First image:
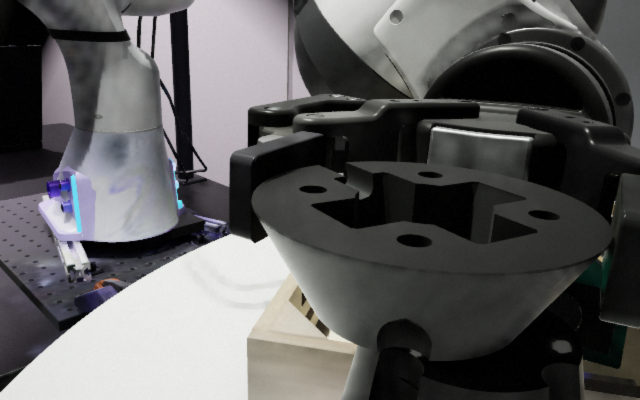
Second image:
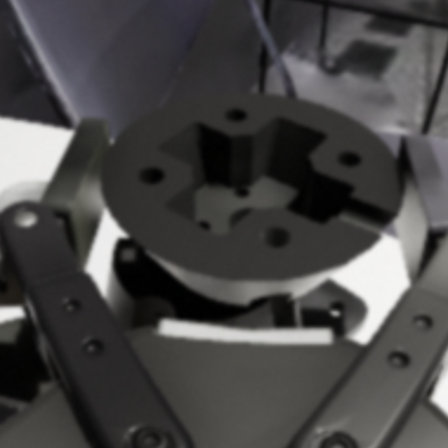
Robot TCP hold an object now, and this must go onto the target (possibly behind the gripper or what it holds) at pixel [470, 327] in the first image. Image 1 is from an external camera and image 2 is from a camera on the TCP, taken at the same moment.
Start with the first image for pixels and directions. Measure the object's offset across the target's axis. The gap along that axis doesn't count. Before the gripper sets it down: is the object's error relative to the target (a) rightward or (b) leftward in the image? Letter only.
b

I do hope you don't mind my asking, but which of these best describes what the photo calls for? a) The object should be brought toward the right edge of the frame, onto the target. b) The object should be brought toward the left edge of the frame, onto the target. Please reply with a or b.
a
